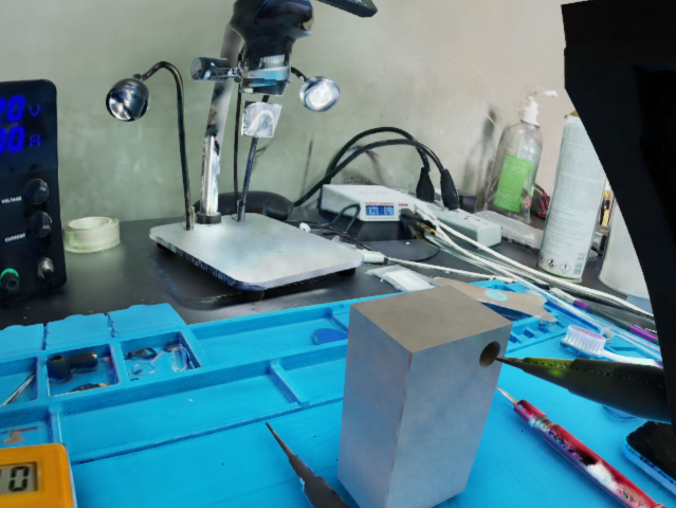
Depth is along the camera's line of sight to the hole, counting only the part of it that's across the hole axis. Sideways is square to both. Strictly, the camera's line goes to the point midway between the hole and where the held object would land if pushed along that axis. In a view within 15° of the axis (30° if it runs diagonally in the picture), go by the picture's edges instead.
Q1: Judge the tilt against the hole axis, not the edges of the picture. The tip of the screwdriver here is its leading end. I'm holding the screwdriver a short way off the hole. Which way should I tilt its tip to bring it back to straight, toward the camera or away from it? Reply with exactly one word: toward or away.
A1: toward
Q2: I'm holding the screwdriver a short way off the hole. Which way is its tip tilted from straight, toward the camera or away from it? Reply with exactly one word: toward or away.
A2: away
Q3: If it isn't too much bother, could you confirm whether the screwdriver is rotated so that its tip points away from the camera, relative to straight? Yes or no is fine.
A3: Yes
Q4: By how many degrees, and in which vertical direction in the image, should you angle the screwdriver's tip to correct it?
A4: 17° up
